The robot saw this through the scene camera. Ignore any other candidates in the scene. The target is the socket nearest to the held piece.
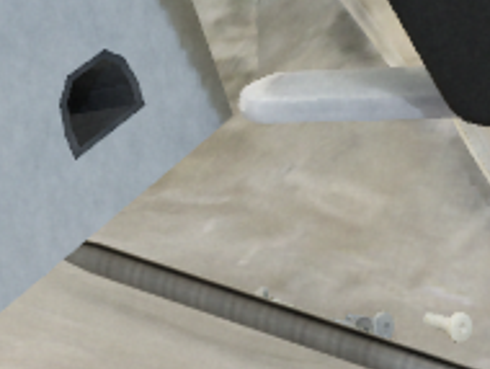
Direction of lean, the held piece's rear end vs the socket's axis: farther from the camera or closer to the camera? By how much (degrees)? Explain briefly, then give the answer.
If it were straight, the held piece would be seen about 59° from end-on
It's seen about 62° from end-on
Its rear end leans 62 - 59 = 3° farther from the camera, so its leading end points closer to the camera
Answer: 3 degrees farther

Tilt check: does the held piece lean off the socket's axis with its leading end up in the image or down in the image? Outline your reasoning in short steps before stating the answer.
Leading end at (241, 94)
10 mm back along its center line: (374, 89)
If it were straight, that would be at (368, 73)
The difference has a component of 16.9 px down in the image
At about 14.86 px/mm, that's 16.9 / 14.86 = 1.1 mm
Its rear end leans asin(1.1 / 10) = 6° that way, so its leading end points up in the image
Answer: Up

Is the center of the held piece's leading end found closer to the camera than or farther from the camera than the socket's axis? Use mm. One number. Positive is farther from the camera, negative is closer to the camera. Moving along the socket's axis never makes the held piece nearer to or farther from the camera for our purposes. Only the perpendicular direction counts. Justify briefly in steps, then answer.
Leading end at (241, 94), socket at (98, 97)
Gap along the axis ≈ 10.6 mm
Pushed straight in, it lands at (118, 115)
Its miss has a component of 16.5 px farther from the camera
Scale that way ≈ 7.7 px/mm
Offset = 16.5 / 7.7 = 2.1 mm
Answer: 2.1

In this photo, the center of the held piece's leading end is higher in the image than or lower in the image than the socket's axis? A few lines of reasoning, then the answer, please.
Leading end at (241, 94), socket at (98, 97)
Gap along the axis ≈ 10.6 mm
Pushed straight in, it lands at (118, 115)
Its miss has a component of 21.1 px down in the image
Scale that way ≈ 13.61 px/mm
Offset = 21.1 / 13.61 = 1.6 mm
Answer: Lower
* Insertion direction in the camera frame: [-0.72, 0.20, 0.67]
